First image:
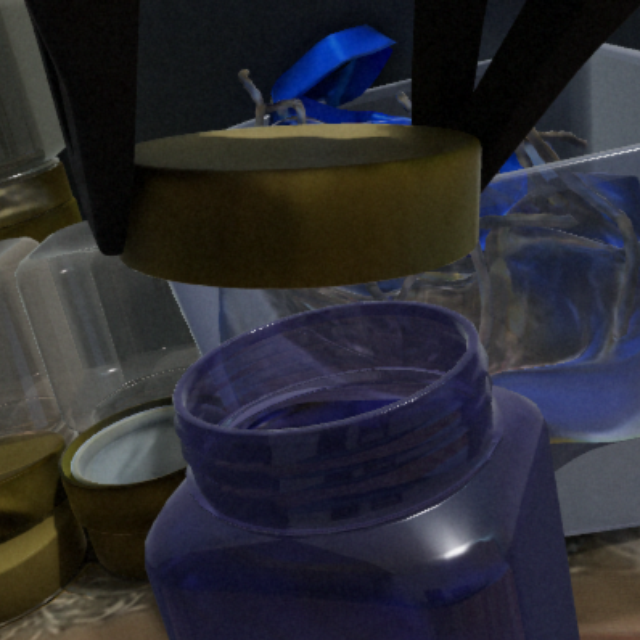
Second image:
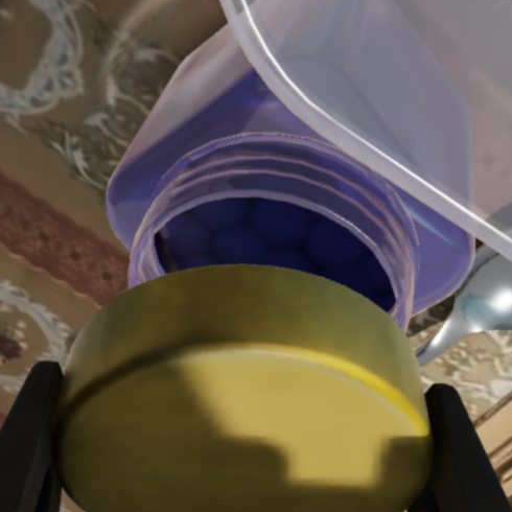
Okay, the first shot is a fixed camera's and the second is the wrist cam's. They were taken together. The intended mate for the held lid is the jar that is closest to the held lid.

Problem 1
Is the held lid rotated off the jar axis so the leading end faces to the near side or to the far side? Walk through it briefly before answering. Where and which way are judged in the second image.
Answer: Leading end at (242, 392)
10 mm back along its center line: (241, 443)
If it were straight, that would be at (229, 439)
The difference has a component of 1.1 px to the far side
At about 3.99 px/mm, that's 1.1 / 3.99 = 0.3 mm
Its rear end leans asin(0.3 / 10) = 2° that way, so its leading end points to the near side
=> Near side
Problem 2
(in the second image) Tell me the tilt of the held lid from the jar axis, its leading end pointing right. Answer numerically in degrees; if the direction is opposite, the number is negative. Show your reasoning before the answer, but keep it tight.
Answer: Leading end at (242, 392)
10 mm back along its center line: (241, 443)
If it were straight, that would be at (229, 439)
The difference has a component of 12.6 px right
At about 6.49 px/mm, that's 12.6 / 6.49 = 1.9 mm
Its rear end leans asin(1.9 / 10) = 11° that way, so its leading end points left
=> -11
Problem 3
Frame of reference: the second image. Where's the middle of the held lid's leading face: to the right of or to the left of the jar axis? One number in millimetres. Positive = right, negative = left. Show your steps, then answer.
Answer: Leading end at (242, 392), jar at (263, 309)
Gap along the axis ≈ 20.8 mm
Pushed straight on, it lands at (265, 308)
Its miss has a component of 2.2 px right
Scale that way ≈ 5.46 px/mm
Offset = 2.2 / 5.46 = 0.4 mm
=> +0.4
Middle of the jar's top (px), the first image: (320, 358)
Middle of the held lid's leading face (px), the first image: (294, 240)
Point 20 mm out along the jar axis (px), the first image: (293, 246)
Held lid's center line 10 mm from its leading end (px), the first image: (292, 178)
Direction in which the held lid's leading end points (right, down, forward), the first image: [0.05, 0.95, 0.31]
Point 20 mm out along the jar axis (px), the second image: (240, 389)
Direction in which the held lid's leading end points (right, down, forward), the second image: [0.02, -0.70, 0.71]
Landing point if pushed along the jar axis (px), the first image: (322, 356)
